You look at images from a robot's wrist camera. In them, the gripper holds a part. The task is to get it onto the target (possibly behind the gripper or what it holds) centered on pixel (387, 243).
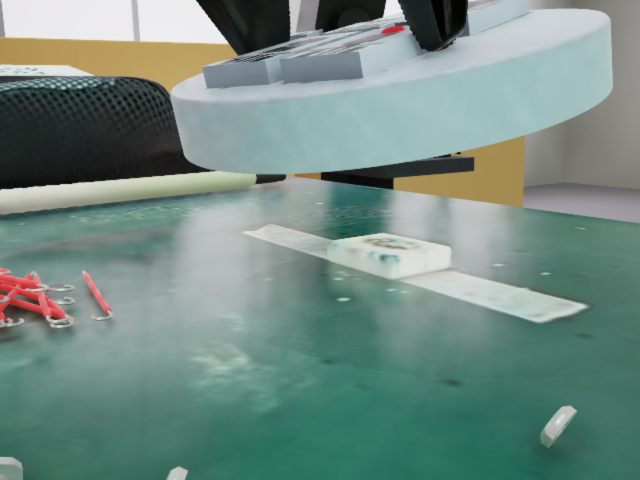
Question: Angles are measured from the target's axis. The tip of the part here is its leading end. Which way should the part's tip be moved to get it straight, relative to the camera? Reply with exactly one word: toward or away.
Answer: toward

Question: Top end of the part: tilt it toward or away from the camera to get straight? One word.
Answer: away

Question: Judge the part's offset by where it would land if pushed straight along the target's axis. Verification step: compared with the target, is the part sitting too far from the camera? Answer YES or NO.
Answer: NO

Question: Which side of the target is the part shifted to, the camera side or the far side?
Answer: The camera side, 9 mm.

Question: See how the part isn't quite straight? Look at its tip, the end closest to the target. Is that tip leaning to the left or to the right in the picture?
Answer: Right
